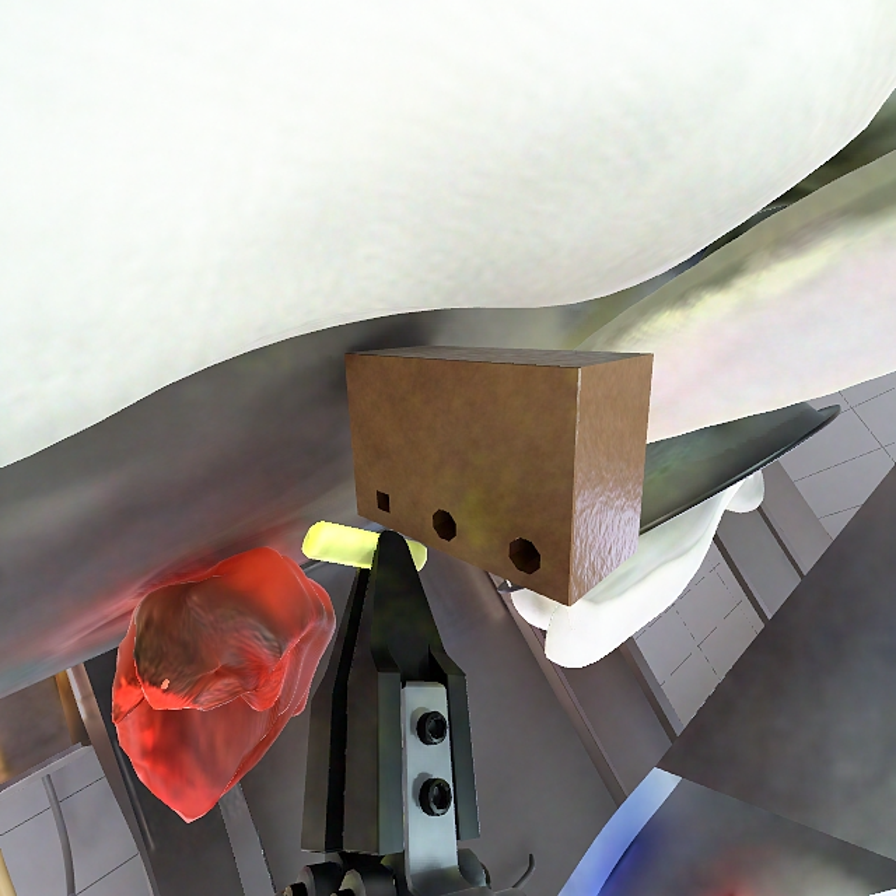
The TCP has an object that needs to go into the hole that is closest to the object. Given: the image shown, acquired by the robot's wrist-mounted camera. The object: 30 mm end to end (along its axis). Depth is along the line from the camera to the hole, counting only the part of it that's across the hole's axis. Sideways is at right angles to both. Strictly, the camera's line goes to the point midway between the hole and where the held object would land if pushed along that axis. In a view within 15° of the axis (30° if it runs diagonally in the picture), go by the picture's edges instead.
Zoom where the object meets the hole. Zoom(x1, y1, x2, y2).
zoom(270, 480, 500, 710)
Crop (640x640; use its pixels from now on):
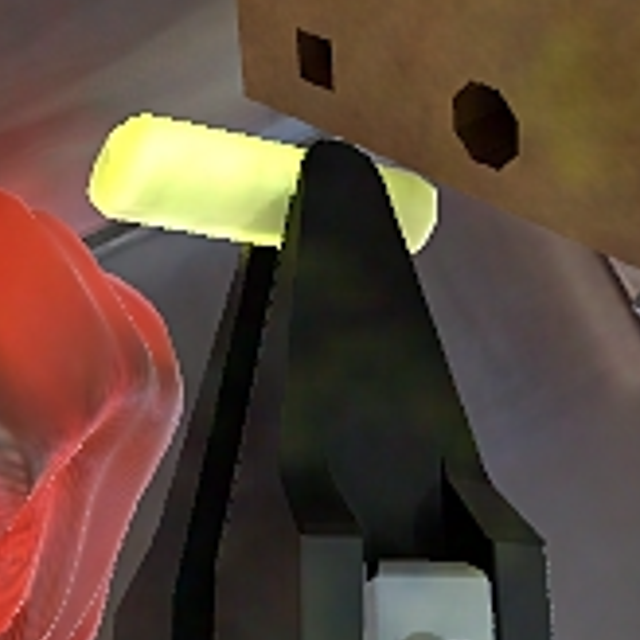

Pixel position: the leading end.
[419, 218]

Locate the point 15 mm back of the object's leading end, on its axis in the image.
[272, 189]

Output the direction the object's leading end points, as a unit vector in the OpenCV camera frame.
[0.82, 0.28, 0.50]

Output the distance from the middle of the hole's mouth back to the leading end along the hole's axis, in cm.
1.14

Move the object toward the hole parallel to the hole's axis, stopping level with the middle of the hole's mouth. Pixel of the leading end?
[504, 176]

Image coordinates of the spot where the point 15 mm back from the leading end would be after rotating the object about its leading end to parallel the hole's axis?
[289, 283]

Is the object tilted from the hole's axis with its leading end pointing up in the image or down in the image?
Down

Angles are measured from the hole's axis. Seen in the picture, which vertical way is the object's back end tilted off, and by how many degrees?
Up, 31°

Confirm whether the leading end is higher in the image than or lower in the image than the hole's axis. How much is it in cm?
0.52 cm lower

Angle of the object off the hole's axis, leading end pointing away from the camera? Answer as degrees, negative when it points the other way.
-1

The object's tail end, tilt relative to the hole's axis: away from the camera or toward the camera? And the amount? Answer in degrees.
1° away
